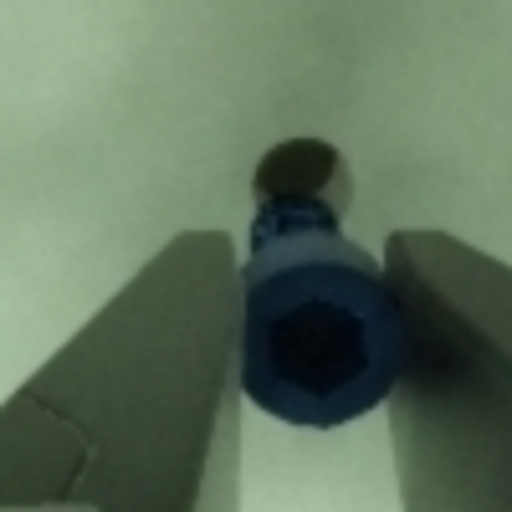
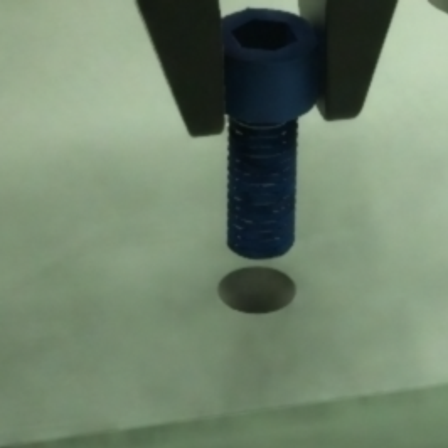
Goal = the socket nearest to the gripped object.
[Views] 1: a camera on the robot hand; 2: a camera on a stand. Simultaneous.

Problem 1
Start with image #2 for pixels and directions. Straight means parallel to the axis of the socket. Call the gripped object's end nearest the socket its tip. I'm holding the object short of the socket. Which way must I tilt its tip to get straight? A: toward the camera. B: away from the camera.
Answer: B

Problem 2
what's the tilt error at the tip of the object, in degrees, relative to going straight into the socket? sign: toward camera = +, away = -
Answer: +2.1°

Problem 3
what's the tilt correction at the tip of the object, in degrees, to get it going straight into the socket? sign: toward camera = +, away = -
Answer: -2.1°

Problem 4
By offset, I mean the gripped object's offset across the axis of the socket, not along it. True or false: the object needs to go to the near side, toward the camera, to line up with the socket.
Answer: True
